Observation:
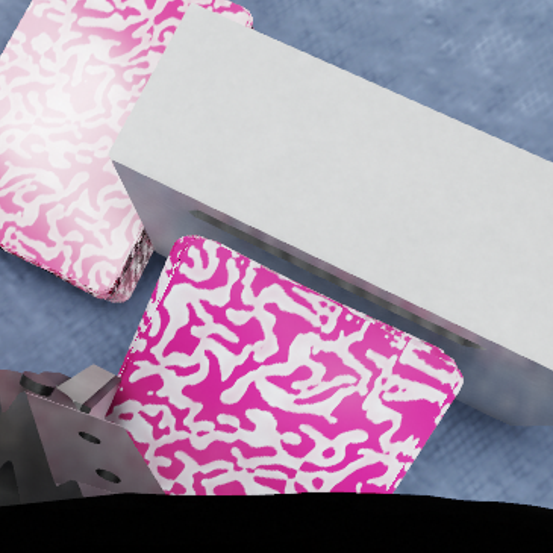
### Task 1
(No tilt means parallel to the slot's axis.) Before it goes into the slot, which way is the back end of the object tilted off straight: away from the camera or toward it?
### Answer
The back end is tilted 21° away from the camera.
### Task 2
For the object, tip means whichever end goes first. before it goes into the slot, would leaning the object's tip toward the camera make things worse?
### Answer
yes
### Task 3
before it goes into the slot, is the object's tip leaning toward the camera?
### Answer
yes
